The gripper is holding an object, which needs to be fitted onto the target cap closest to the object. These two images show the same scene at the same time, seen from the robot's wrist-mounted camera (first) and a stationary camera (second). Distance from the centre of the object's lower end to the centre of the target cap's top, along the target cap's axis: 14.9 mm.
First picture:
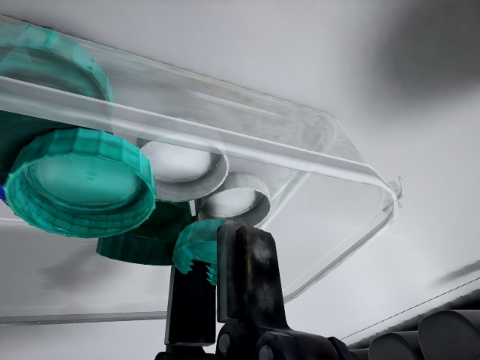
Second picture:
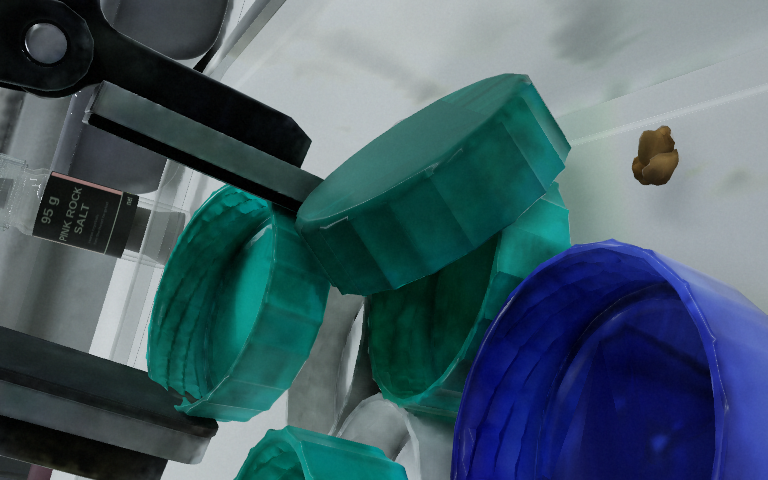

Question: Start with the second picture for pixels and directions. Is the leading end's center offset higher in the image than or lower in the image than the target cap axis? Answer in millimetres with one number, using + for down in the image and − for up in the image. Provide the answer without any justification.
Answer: -5

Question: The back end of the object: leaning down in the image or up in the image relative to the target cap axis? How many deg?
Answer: Up, 3°

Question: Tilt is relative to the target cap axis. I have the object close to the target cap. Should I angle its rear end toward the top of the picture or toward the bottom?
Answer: Bottom

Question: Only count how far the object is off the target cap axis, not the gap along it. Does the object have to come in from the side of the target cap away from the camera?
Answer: No

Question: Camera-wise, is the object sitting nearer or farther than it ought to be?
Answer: nearer

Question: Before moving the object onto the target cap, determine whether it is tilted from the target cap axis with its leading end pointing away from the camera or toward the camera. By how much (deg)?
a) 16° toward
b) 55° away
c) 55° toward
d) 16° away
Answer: d

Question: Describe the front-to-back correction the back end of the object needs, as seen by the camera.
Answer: Leaning away from the camera
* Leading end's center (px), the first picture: (220, 242)
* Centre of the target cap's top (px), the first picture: (234, 213)
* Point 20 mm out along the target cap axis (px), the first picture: (242, 247)
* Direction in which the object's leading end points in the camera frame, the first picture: [0.08, -0.71, 0.70]
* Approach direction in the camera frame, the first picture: [-0.20, -0.74, 0.65]
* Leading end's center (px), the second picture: (265, 310)
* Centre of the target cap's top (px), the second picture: (321, 352)
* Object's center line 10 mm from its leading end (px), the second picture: (215, 293)
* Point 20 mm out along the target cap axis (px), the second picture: (220, 328)
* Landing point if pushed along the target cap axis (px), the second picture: (342, 329)
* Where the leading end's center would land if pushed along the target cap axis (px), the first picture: (215, 217)

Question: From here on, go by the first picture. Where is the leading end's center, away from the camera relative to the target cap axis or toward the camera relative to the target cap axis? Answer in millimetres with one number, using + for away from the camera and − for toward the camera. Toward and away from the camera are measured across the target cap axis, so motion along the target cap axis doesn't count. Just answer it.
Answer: 0
